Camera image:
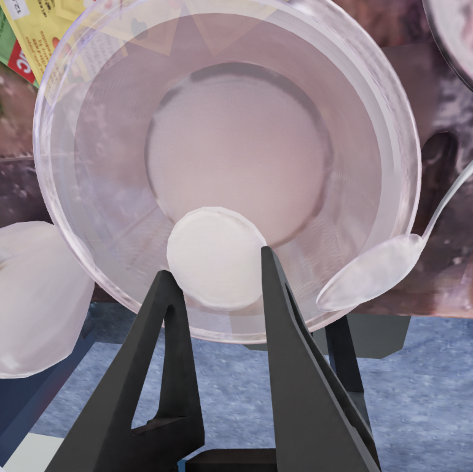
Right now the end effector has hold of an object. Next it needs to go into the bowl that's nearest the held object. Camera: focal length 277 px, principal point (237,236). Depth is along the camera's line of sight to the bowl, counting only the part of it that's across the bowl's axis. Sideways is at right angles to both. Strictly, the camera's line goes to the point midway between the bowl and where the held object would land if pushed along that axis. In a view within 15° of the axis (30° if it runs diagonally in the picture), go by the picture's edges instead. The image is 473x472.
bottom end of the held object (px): (219,259)
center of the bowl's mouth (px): (211,215)
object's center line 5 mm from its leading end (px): (217,265)
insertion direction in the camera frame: [0.16, -0.49, 0.86]
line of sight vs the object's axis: 35°
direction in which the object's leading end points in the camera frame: [0.15, -0.47, 0.87]
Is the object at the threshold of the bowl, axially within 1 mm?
no
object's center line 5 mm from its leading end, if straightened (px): (217,266)
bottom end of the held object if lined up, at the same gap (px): (203,229)
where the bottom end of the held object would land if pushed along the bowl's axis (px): (225,243)
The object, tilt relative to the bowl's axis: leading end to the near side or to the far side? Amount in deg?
far side, 1°
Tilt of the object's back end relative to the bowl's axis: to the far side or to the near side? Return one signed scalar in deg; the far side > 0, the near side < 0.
-1
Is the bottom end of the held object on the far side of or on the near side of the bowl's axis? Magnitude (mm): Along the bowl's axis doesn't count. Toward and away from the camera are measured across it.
far side, 11 mm
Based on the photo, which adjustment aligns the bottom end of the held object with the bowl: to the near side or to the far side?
near side
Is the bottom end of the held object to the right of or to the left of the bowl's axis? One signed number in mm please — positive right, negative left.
12
